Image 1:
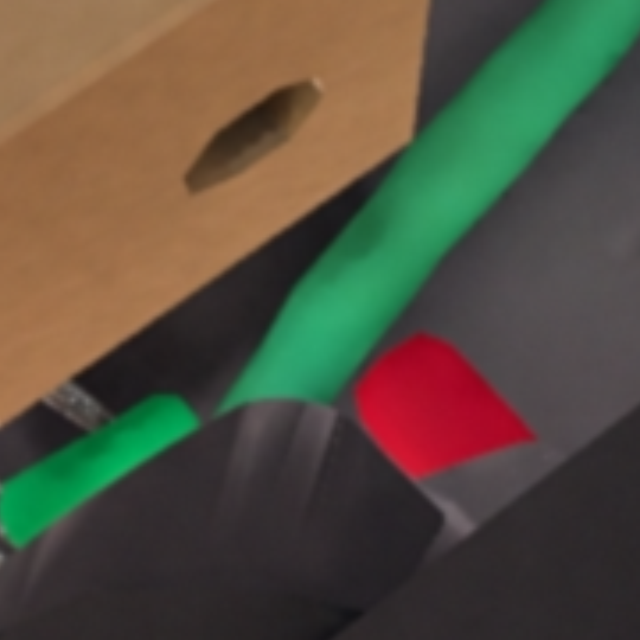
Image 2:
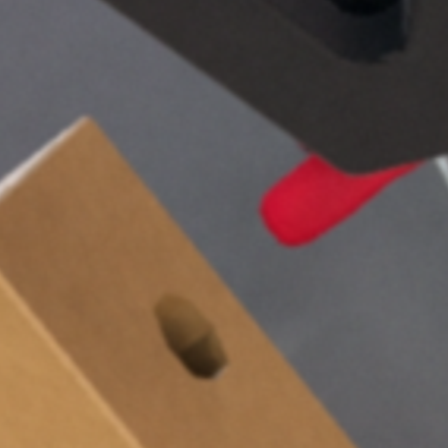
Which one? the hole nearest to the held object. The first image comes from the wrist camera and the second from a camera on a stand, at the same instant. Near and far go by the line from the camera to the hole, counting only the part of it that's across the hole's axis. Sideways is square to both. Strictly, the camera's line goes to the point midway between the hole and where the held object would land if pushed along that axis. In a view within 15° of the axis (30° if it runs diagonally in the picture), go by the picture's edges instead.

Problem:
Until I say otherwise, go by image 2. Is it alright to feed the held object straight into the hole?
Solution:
Not yet. Move the held object 3.8 mm down in the image and 2.8 mm away from the camera. Then guide it straight in.
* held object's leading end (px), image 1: [382, 355]
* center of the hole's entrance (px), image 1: [253, 136]
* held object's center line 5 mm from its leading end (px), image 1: [445, 434]
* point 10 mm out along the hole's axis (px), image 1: [366, 283]
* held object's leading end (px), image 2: [272, 227]
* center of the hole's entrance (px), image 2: [191, 337]
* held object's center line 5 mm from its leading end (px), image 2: [316, 197]
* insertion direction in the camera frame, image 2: [-0.71, 0.49, 0.51]
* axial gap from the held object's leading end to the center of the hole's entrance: 14.4 mm
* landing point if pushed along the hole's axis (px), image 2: [154, 312]
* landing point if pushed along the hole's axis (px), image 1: [214, 135]

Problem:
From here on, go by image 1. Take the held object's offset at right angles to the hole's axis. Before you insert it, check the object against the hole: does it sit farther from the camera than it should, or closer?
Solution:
Closer

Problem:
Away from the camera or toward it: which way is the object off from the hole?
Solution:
toward
